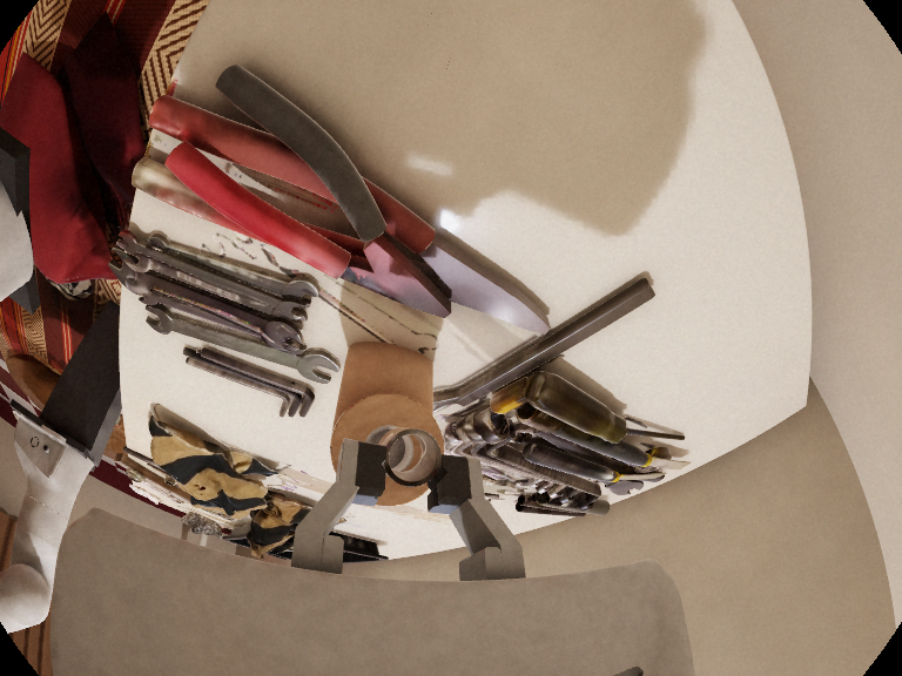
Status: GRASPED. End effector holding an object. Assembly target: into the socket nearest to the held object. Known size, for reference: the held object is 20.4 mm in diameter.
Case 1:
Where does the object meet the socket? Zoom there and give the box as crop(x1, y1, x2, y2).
crop(320, 380, 440, 500)
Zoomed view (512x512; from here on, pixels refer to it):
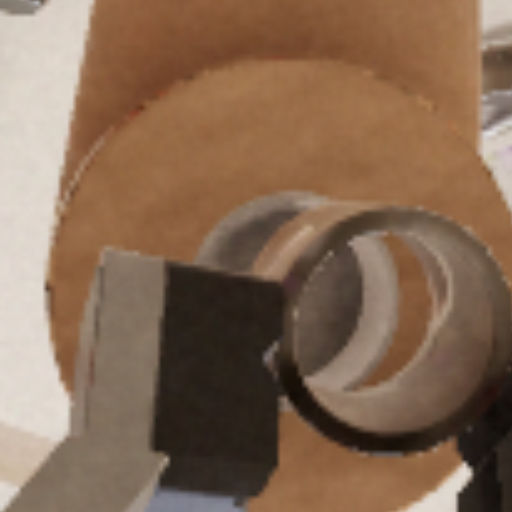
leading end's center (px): [348, 306]
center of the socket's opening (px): [294, 301]
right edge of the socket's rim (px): [393, 302]
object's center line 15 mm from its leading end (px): [373, 320]
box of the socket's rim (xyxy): [194, 201, 391, 401]
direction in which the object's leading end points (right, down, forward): [-0.27, 0.22, 0.94]
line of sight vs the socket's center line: 10 degrees

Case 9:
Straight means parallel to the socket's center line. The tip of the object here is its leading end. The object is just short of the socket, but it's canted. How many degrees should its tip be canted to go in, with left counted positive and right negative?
+3°

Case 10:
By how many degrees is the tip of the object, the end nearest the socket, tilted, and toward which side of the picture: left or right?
3° to the right

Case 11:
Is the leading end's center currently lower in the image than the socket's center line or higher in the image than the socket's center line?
higher

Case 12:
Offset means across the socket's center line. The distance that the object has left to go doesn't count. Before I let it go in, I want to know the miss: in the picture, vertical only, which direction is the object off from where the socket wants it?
Up
